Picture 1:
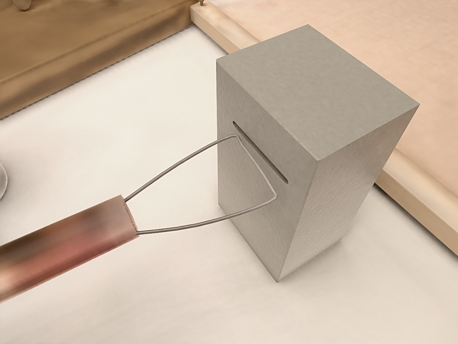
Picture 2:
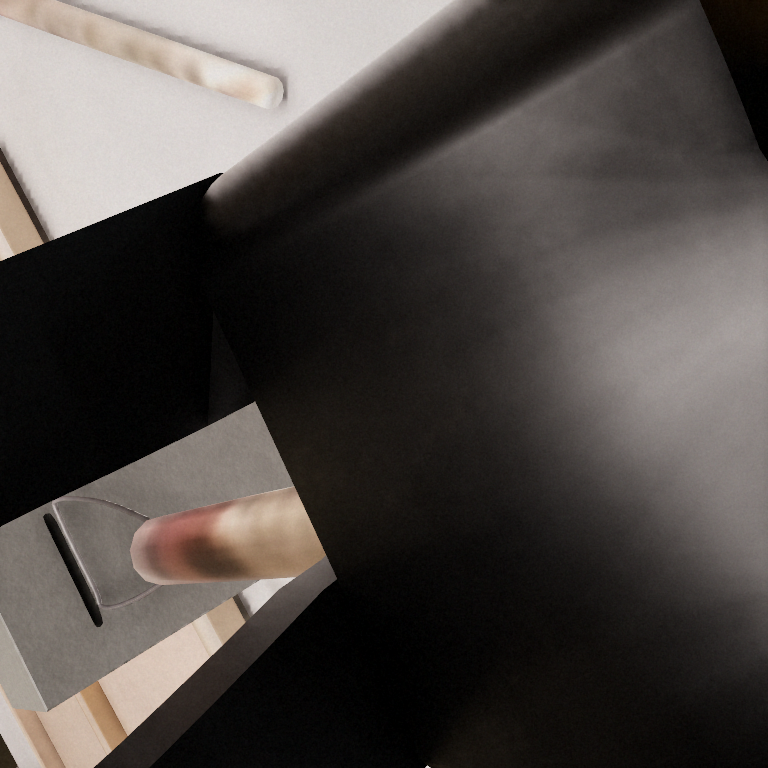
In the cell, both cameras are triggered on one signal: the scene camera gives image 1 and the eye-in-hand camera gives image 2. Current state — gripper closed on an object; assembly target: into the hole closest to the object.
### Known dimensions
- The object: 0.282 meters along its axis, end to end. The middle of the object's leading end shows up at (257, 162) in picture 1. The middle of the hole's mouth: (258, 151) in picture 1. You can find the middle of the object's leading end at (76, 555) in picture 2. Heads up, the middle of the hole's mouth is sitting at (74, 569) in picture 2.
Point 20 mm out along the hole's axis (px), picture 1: (215, 172)
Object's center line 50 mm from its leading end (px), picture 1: (137, 217)
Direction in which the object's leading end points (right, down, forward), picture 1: [0.89, -0.41, 0.21]
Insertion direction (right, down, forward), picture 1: [0.84, -0.43, 0.34]
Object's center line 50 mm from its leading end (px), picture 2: (154, 543)
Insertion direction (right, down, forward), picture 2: [-0.56, 0.28, 0.78]
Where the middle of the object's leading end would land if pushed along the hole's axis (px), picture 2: (74, 556)
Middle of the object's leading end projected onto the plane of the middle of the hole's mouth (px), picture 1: (263, 159)
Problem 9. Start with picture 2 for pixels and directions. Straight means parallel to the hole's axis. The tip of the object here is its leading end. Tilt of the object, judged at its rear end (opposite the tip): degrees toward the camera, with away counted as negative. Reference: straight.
-6°
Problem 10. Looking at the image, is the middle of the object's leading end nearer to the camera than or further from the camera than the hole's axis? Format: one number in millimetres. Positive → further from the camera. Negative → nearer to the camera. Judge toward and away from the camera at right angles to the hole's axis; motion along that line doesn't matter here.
1.4
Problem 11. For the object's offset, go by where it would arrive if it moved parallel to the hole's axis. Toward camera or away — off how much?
1.4 mm away from the camera.
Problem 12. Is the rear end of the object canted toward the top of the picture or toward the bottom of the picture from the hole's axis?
Down
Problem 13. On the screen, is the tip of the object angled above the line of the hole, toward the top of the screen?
Yes
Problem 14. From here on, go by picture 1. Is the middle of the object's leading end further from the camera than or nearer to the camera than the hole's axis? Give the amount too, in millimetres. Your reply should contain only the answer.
Nearer, 0.4 mm
